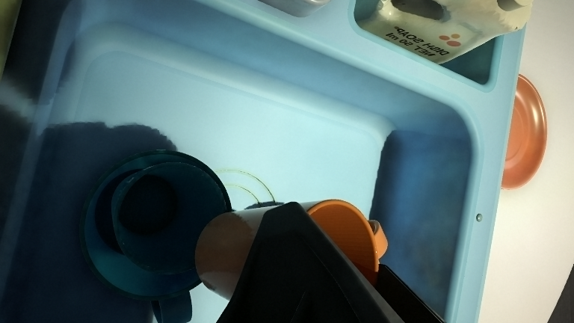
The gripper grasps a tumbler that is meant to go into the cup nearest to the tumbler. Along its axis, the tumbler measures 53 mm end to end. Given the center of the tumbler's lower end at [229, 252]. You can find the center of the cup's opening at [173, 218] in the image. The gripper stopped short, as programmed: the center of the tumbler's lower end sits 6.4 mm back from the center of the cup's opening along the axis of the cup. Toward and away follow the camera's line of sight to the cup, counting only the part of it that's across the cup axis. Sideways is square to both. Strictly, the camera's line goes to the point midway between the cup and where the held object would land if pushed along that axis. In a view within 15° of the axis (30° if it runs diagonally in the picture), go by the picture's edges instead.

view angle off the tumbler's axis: 35°
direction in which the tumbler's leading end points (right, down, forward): [-0.67, 0.05, 0.74]
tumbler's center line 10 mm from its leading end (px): [245, 255]
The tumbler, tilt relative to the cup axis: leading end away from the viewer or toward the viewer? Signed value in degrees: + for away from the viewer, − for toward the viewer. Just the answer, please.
-10
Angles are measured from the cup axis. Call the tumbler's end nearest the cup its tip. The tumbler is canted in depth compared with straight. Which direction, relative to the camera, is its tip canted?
Toward the camera
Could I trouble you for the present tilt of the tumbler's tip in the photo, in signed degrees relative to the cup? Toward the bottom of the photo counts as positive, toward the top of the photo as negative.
+11°
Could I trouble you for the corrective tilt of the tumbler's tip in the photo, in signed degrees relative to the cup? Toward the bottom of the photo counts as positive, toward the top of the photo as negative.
-11°
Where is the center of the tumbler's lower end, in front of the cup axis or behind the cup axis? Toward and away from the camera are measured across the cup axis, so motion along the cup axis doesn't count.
behind
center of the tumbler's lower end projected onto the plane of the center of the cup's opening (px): [223, 249]
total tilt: 14°
